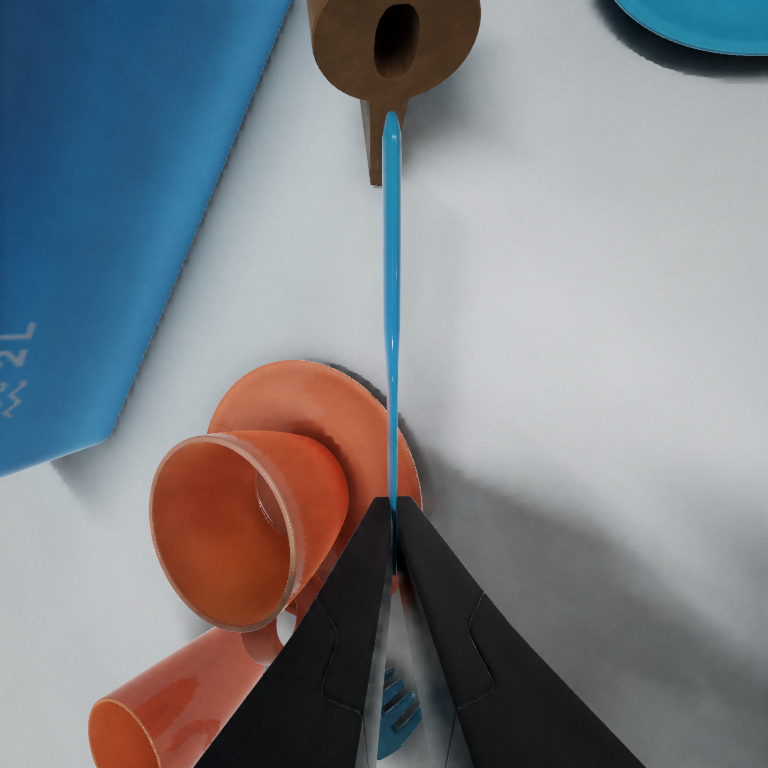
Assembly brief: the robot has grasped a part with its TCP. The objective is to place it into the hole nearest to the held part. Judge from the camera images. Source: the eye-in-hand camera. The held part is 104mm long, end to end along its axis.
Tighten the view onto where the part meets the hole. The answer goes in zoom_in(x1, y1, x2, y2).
zoom_in(180, 0, 640, 460)
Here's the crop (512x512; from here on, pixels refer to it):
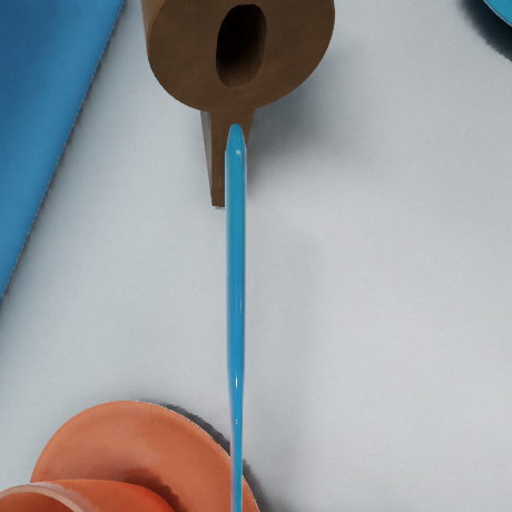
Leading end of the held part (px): [235, 127]
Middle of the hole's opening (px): [240, 50]
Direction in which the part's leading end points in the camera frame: [0.00, -0.98, -0.20]
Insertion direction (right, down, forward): [-0.13, -0.99, -0.03]
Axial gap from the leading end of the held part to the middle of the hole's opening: 10.3 mm
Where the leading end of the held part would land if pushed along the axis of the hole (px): [228, 71]
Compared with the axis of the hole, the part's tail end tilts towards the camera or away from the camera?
Away
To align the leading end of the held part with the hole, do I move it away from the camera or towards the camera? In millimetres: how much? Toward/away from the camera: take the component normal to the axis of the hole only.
Towards, 4.1 mm
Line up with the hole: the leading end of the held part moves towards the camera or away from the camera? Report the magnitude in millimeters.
Towards, 4.1 mm
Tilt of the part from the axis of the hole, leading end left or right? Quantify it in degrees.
Right, 8°
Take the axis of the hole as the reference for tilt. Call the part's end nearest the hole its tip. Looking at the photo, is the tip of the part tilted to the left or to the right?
To the right.
